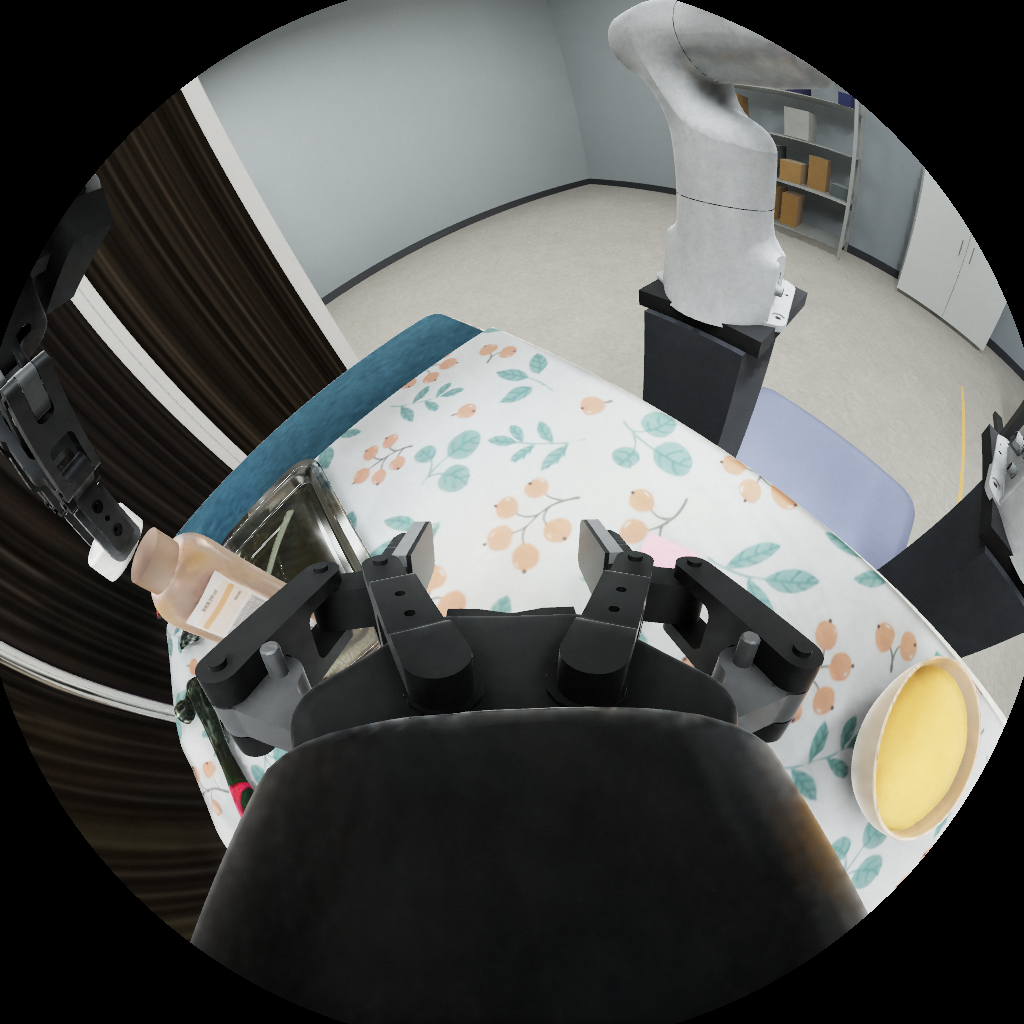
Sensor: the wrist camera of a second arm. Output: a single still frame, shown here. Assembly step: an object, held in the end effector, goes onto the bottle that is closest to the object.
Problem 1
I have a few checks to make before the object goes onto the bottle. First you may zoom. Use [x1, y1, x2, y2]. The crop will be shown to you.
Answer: [70, 500, 200, 630]
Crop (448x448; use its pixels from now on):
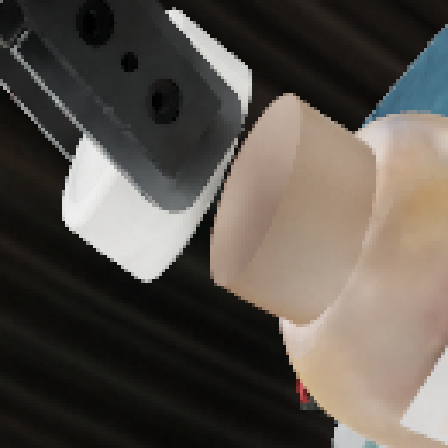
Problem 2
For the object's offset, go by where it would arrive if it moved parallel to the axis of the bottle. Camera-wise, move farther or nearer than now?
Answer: Farther
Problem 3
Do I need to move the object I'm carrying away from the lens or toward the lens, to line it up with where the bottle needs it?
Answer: I need to move it away from the lens.
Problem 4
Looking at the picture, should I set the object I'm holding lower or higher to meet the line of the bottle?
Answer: higher
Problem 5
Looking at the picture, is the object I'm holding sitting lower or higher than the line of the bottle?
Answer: lower
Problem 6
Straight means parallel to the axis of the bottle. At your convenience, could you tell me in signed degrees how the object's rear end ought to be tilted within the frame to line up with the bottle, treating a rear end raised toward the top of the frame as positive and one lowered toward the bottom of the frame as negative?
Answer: -5°
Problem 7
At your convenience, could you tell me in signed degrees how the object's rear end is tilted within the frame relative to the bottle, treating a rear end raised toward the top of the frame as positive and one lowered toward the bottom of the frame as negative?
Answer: +5°
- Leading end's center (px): [191, 171]
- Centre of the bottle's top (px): [252, 187]
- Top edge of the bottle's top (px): [292, 93]
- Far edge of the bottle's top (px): [228, 174]
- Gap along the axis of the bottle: 14.4 mm
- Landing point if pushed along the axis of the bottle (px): [254, 208]
